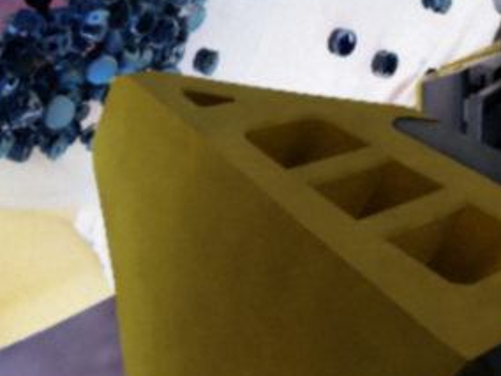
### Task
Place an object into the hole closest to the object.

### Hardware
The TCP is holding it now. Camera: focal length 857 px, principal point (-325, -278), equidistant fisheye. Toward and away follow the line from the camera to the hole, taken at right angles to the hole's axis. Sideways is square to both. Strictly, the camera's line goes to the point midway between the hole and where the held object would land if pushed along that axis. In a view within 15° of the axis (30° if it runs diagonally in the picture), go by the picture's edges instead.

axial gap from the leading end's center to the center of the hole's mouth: 35.4 mm
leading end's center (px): (429, 79)
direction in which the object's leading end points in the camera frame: [0.14, 0.15, 0.98]
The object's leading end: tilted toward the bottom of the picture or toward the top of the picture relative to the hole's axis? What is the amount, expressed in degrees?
Unclear from this view: probably between 19.0° up and 10.0° down. A closer look or another angle would help.
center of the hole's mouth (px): (390, 65)
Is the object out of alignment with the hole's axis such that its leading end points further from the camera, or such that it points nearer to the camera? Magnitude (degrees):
Unclear from this view: probably between 5.0° nearer and 24.0° further. A closer look or another angle would help.
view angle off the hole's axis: 47.6°
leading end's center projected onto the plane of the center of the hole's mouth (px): (390, 68)
